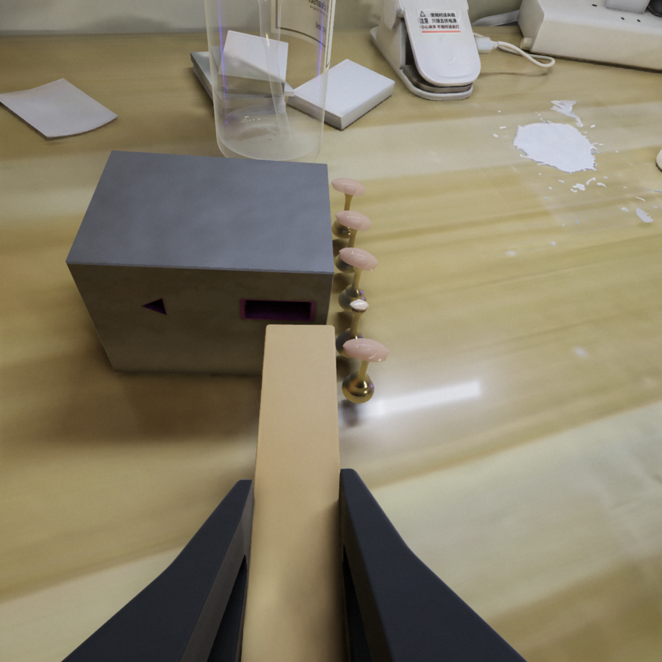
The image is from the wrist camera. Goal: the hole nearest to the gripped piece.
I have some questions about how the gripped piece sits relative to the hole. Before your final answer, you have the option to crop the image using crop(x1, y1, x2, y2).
crop(100, 260, 500, 660)
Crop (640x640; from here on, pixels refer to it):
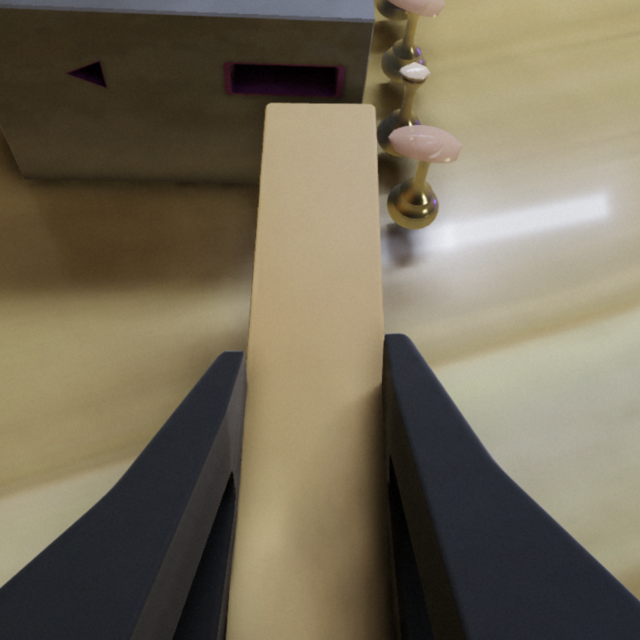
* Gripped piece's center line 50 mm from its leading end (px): (315, 392)

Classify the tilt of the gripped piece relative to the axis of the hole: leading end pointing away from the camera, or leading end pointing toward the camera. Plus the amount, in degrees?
Away, 1°
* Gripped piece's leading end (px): (320, 115)

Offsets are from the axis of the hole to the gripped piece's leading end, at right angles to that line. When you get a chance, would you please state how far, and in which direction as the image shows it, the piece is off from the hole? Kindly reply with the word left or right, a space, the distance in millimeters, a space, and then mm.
right 6.8 mm

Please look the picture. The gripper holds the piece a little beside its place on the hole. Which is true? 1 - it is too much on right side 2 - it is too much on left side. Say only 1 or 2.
1

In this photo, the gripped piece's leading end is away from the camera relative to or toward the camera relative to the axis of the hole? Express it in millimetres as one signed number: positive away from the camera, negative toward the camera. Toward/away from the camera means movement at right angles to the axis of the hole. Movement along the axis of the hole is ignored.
-4.3

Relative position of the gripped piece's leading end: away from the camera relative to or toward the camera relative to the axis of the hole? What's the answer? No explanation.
Toward
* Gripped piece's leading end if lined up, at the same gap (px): (282, 129)

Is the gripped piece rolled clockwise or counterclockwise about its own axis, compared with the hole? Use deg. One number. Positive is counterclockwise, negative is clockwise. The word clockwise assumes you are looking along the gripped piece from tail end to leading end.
3
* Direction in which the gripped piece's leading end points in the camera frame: [-0.02, -0.78, 0.63]
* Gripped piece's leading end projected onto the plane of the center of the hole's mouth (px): (320, 66)

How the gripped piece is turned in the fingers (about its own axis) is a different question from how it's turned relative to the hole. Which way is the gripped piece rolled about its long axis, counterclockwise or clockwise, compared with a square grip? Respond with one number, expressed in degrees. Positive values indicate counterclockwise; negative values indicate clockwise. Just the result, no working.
-1
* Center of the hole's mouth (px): (284, 80)

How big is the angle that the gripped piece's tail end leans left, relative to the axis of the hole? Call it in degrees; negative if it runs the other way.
1

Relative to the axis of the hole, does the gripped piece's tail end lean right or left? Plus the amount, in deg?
Left, 1°
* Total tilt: 1°
